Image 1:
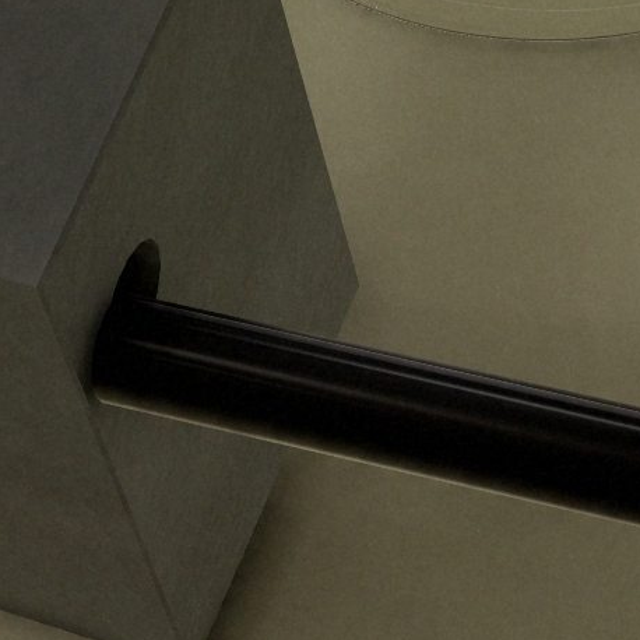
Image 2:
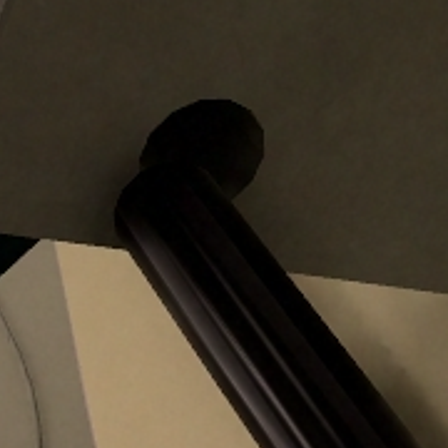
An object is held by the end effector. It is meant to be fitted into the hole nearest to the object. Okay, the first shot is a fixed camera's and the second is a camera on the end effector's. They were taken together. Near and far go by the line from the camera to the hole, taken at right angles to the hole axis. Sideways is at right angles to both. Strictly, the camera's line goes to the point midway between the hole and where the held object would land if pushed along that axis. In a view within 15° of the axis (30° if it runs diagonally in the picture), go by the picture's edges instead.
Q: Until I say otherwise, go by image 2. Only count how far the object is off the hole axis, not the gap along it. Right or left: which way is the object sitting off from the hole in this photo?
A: left

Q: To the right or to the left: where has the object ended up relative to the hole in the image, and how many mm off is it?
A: To the left, 6 mm

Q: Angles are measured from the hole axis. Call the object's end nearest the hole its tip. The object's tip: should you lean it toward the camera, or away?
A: toward

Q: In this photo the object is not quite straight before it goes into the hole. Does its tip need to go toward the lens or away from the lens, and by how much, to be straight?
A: Toward the lens, 4°

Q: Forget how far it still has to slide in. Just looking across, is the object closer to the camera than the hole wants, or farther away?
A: farther away

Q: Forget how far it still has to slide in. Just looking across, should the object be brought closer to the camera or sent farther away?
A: closer
